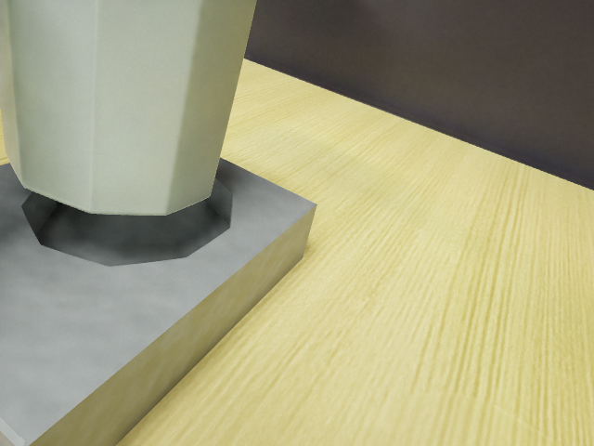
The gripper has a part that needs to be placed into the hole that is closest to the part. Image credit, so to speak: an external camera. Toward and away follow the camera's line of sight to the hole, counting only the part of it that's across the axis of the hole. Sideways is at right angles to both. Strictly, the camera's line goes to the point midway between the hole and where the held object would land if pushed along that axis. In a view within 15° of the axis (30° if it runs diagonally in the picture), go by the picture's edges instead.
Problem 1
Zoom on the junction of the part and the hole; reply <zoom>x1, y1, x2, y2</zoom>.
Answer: <zoom>10, 0, 370, 360</zoom>
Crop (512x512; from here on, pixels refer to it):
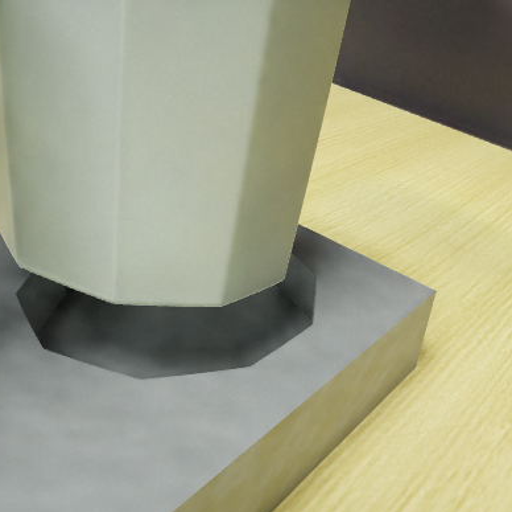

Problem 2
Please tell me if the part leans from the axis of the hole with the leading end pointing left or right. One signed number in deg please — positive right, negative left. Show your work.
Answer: Leading end at (159, 233)
50 mm back along its center line: (173, 62)
If it were straight, that would be at (146, 59)
The difference has a component of 27.1 px right
At about 4.29 px/mm, that's 27.1 / 4.29 = 6.3 mm
Its back end leans asin(6.3 / 50) = 7° that way, so its leading end points left
=> -7

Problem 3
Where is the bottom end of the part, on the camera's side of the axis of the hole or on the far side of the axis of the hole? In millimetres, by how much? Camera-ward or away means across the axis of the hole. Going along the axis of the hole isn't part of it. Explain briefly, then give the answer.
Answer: Leading end at (159, 233), hole at (181, 284)
Gap along the axis ≈ 13.3 mm
Pushed straight in, it lands at (161, 270)
Its miss has a component of 14.1 px away from the camera
Scale that way ≈ 1.75 px/mm
Offset = 14.1 / 1.75 = 8.1 mm
=> 8.1 mm to the far side

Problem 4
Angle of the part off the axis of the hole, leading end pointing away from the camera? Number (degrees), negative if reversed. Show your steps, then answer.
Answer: Leading end at (159, 233)
50 mm back along its center line: (173, 62)
If it were straight, that would be at (146, 59)
The difference has a component of 1.1 px away from the camera
At about 1.06 px/mm, that's 1.1 / 1.06 = 1.0 mm
Its back end leans asin(1.0 / 50) = 1° that way, so its leading end points towards the camera
=> -1

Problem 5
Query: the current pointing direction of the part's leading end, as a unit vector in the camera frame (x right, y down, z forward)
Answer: [-0.30, 0.81, 0.51]

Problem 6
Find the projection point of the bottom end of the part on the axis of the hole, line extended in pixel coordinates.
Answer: (180, 247)
